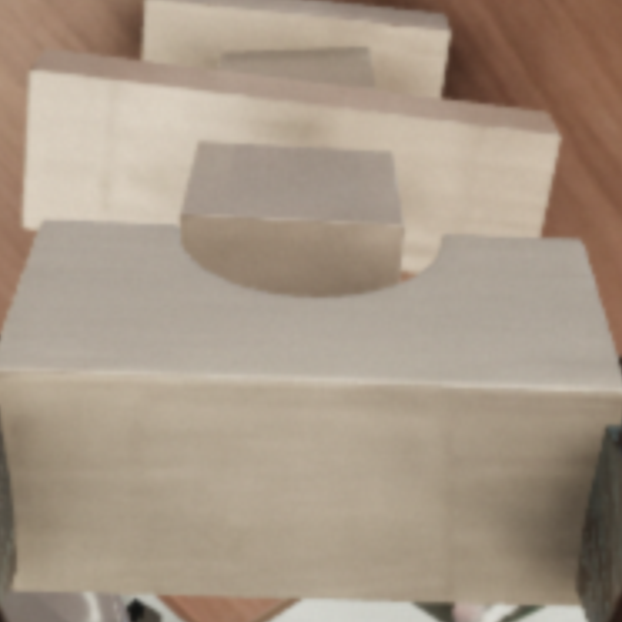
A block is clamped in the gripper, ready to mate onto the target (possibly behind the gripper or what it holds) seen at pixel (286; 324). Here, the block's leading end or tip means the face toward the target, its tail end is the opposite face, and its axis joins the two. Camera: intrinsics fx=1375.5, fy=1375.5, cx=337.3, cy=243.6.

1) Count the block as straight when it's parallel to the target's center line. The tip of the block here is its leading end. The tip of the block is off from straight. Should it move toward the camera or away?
away

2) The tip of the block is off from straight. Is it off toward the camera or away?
toward

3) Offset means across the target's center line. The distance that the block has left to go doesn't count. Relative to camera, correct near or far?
Far

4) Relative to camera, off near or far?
Near

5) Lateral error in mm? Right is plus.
2.7 mm

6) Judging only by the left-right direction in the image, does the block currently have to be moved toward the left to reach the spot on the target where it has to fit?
Yes
